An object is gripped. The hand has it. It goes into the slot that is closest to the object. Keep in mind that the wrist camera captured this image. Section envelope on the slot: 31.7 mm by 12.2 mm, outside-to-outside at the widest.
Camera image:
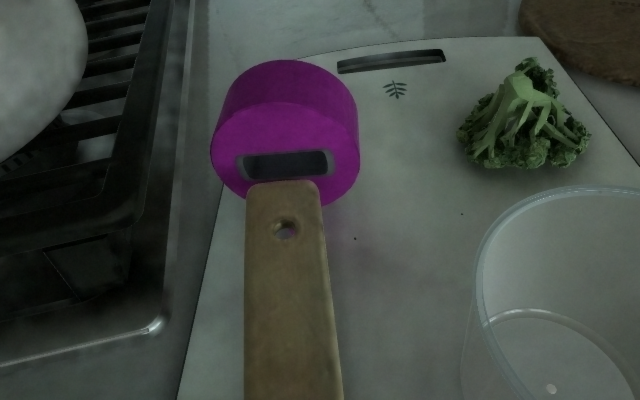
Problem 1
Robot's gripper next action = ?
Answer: Swing the object's tail end 8° left and 6° towards the camera, pivoting on its leading end. Twist it 7° counterclockwise, as seen from its tail end. Then guide it straight in.
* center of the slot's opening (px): (285, 165)
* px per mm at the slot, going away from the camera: 1.9
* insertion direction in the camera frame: [0.03, -0.76, 0.65]
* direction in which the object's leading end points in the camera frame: [-0.09, -0.84, 0.54]
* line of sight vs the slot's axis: 45°
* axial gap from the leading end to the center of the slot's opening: 9.2 mm
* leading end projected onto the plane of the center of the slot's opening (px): (284, 165)
